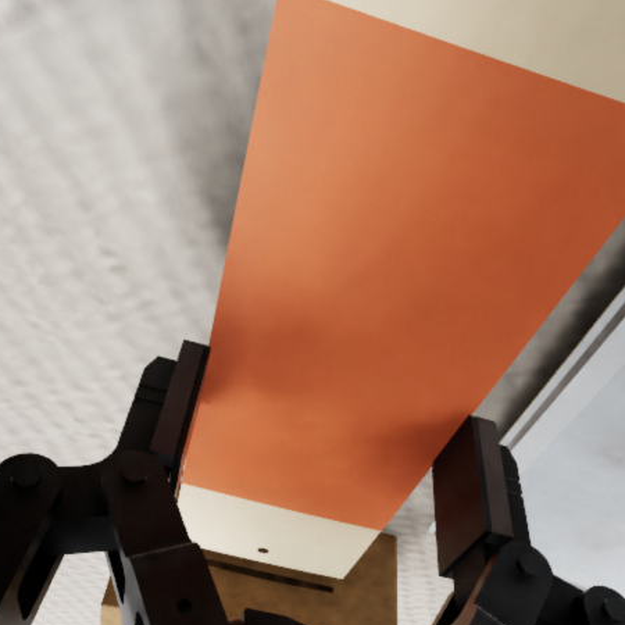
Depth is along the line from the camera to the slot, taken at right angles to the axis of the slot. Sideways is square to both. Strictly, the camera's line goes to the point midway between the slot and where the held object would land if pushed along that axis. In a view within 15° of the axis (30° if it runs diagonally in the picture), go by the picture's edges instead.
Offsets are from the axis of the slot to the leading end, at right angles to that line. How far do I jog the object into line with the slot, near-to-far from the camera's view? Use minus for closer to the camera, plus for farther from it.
+2.9 mm

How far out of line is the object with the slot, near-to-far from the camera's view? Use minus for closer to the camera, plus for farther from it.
-2.9 mm
